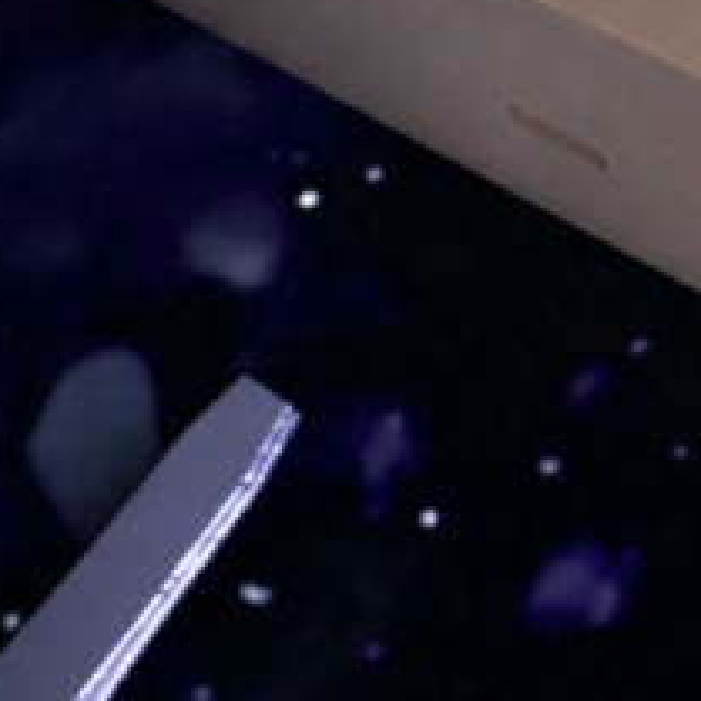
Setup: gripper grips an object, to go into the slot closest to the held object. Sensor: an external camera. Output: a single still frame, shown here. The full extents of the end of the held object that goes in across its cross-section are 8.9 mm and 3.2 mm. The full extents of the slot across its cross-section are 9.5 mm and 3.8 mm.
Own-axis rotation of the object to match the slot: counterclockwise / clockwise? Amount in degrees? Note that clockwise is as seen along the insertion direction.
clockwise, 10 degrees
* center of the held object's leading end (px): [272, 395]
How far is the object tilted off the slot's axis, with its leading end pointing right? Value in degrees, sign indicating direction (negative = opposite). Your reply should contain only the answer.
1
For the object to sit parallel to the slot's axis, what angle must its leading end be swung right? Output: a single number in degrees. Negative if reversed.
-1
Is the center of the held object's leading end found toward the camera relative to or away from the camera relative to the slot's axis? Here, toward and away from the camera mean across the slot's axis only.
away
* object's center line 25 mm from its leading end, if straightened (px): [80, 654]
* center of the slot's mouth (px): [557, 137]
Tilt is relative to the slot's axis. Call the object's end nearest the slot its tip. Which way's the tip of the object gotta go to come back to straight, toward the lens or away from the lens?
Away
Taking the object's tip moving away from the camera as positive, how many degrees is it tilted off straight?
-4°
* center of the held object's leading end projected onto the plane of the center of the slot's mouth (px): [484, 109]
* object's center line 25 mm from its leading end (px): [75, 650]
